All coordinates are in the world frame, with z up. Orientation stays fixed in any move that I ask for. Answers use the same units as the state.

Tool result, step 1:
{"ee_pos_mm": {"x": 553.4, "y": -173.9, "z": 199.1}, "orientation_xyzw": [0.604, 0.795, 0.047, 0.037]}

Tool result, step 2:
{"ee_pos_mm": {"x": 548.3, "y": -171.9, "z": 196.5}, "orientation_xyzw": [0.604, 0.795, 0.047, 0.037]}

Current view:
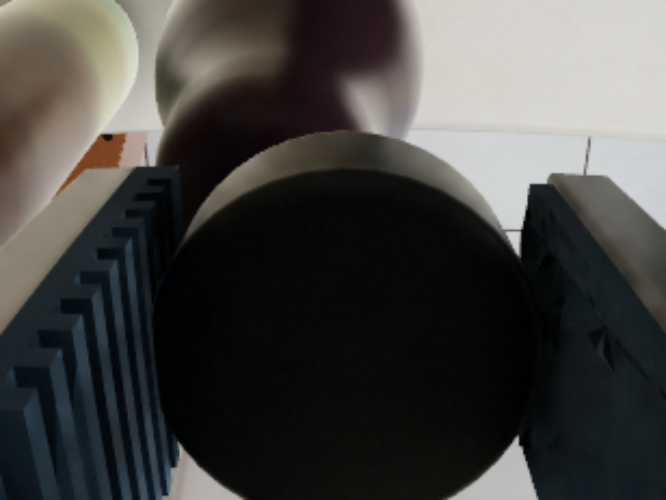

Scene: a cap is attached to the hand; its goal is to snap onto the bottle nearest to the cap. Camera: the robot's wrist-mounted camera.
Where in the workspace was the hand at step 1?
{"x": 553.4, "y": -173.9, "z": 199.1}

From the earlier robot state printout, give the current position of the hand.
{"x": 548.3, "y": -171.9, "z": 196.5}

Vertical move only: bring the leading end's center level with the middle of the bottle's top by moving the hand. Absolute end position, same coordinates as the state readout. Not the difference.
{"x": 548.3, "y": -171.9, "z": 178.6}

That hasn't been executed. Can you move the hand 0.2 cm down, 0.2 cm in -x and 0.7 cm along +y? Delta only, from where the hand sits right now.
{"x": -2.0, "y": 7.0, "z": -2.0}
